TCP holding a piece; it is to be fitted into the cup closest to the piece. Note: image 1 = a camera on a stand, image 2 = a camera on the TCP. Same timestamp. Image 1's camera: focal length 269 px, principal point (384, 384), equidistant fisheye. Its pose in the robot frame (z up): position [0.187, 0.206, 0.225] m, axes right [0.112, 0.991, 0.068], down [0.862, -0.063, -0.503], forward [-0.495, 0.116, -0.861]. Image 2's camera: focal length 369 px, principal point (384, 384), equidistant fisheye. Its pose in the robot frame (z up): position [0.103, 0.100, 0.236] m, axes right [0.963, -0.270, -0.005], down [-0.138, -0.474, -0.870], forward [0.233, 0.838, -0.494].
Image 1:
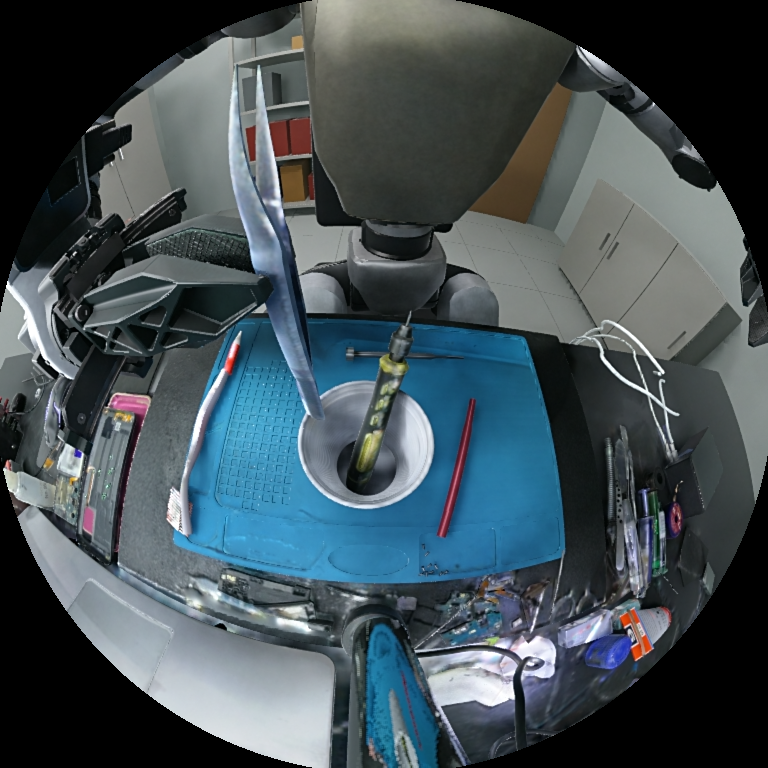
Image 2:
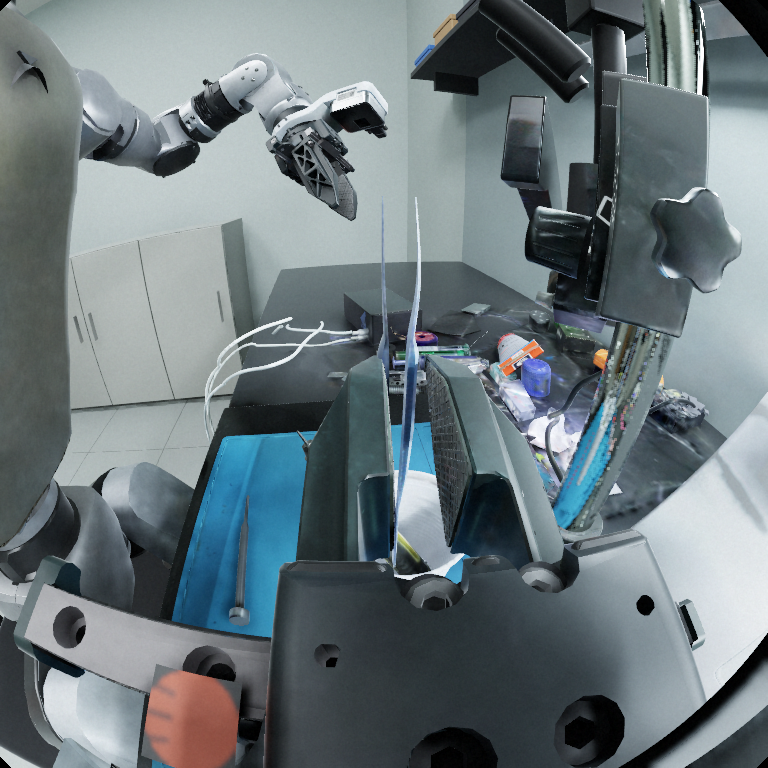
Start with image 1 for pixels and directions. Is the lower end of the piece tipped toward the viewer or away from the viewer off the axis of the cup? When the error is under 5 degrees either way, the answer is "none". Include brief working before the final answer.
If it were straight, the piece would be seen about 25° from end-on
It's seen about 24° from end-on
Its top leans 25 - 24 = 1° toward the viewer, so its lower end points away from the viewer
=> none
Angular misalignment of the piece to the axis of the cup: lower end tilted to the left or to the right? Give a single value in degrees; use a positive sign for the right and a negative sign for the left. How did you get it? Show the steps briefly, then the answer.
Lower end at (317, 418)
50 mm back along its center line: (299, 364)
If it were straight, that would be at (297, 363)
The difference has a component of 1.9 px to the right
At about 2.75 px/mm, that's 1.9 / 2.75 = 0.7 mm
Its top leans asin(0.7 / 50) = 1° that way, so its lower end points to the left
=> -1
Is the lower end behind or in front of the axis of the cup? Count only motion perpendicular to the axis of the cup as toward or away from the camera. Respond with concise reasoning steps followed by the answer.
Image 1: lower end at (317, 418), cup at (366, 438)
Image 2: lower end at (394, 560), cup at (403, 517)
Let g be the gap along the axis, d the offset away from image 1's camera, and s the offset to the right in image 1
s ≈ -22.1 mm
In image 1 it looks 9.5 mm out along the axis: 0.32 g + 0.92 d + 0.24 s = 9.5
In image 2 it looks -19.6 mm out along the axis: 0.64 g - 0.37 d + 0.68 s = -19.6
Solving: g = 1.8 mm, d = 15.5 mm
=> behind
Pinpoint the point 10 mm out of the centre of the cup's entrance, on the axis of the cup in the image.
(366, 432)
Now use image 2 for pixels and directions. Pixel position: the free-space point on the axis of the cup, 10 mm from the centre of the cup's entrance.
(404, 503)
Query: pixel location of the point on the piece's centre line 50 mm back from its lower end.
(396, 479)
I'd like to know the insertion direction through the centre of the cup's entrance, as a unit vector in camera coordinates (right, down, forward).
[0.01, 0.87, 0.49]
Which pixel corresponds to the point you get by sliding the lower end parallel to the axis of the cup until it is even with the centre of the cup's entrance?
(394, 562)
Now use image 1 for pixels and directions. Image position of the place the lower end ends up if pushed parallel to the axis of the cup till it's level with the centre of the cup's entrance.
(318, 419)
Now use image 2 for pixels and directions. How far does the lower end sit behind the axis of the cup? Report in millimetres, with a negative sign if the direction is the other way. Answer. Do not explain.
-26.8
